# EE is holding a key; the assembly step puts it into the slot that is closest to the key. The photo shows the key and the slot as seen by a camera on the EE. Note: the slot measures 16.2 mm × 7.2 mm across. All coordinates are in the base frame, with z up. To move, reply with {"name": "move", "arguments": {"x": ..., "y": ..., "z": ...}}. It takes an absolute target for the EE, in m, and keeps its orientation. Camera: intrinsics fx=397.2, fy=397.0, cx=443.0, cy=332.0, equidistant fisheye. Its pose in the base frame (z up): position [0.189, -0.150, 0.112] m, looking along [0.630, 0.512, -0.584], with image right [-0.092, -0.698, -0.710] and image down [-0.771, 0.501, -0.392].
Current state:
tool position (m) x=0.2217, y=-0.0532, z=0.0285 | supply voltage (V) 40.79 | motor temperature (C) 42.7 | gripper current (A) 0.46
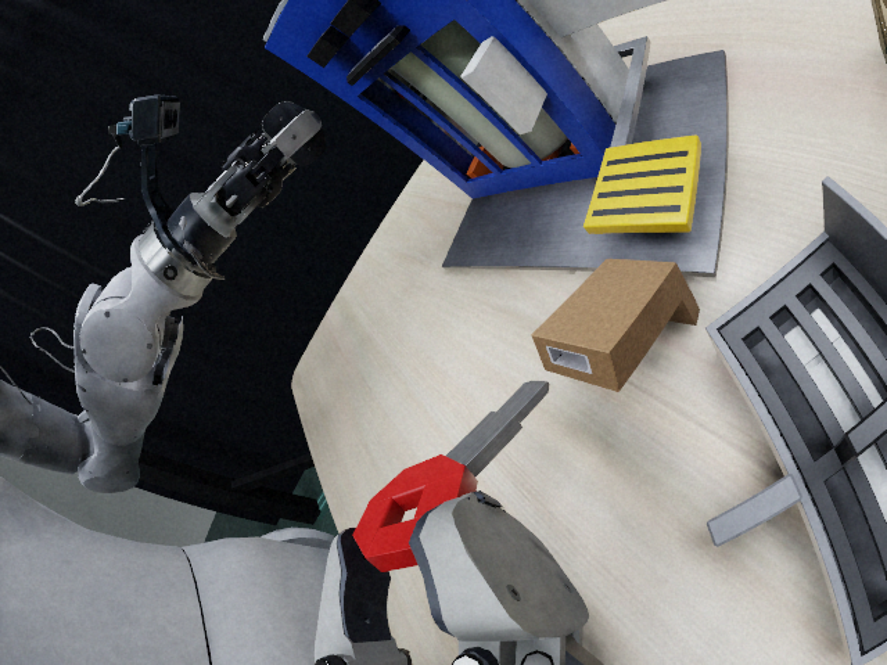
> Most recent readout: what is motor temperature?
42.7 C

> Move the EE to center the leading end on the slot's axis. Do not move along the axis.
{"name": "move", "arguments": {"x": 0.2171, "y": -0.0647, "z": 0.0367}}
